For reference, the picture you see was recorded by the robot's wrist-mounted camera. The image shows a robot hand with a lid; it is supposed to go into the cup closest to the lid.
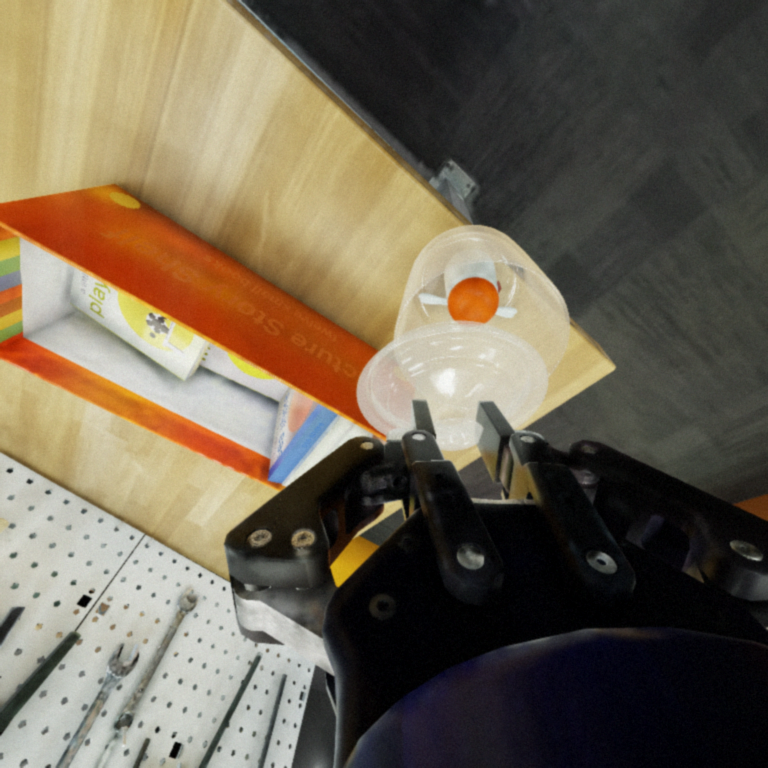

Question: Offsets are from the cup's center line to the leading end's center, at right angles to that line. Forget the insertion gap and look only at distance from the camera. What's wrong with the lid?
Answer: Too far from the camera.
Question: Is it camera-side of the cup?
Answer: No.
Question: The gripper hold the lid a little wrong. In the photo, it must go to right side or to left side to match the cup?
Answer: Right side
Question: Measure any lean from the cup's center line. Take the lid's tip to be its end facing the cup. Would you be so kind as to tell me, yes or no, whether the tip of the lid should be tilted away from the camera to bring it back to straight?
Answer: Yes
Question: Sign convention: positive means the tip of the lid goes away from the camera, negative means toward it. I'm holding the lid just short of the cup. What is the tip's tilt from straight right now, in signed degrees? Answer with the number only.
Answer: -13
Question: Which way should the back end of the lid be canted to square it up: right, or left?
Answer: It should be canted left.
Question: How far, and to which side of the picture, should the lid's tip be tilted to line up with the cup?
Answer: 2° to the right
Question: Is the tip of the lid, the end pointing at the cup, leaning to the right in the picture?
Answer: No
